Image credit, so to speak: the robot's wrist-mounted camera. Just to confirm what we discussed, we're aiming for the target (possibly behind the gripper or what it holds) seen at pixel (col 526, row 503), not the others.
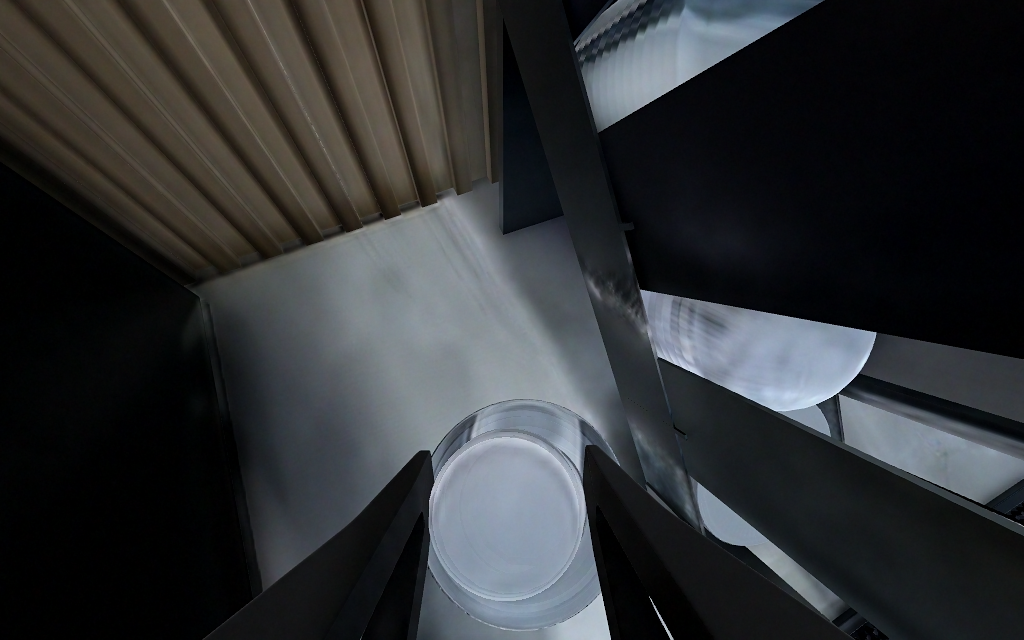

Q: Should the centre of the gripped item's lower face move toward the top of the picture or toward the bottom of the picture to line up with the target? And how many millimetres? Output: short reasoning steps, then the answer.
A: Leading end at (508,501), target at (526,503)
Gap along the axis ≈ 3.7 mm
Pushed straight on, it lands at (508,501)
Its miss has a component of 2.3 px toward the top of the picture
Scale that way ≈ 3.58 px/mm
Offset = 2.3 / 3.58 = 0.6 mm
Answer: 0.6 mm down

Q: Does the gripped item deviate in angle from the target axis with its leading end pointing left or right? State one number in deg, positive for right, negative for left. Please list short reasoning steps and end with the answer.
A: Leading end at (508,501)
20 mm back along its center line: (510,512)
If it were straight, that would be at (509,500)
The difference has a component of 1.1 px right
At about 3.97 px/mm, that's 1.1 / 3.97 = 0.3 mm
Its rear end leans asin(0.3 / 20) = 1° that way, so its leading end points left
Answer: -1

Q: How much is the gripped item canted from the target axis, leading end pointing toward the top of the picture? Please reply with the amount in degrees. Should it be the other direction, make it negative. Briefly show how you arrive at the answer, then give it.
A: Leading end at (508,501)
20 mm back along its center line: (510,512)
If it were straight, that would be at (509,500)
The difference has a component of 11.7 px toward the bottom of the picture
At about 4.38 px/mm, that's 11.7 / 4.38 = 2.7 mm
Its rear end leans asin(2.7 / 20) = 8° that way, so its leading end points toward the top of the picture
Answer: 8
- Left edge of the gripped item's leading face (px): (436,501)
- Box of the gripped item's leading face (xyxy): [436, 427, 579, 582]
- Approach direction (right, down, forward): [-0.02, 0.41, 0.91]
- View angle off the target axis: 3°
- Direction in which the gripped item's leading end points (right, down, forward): [-0.03, 0.29, 0.96]
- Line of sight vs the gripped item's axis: 8°
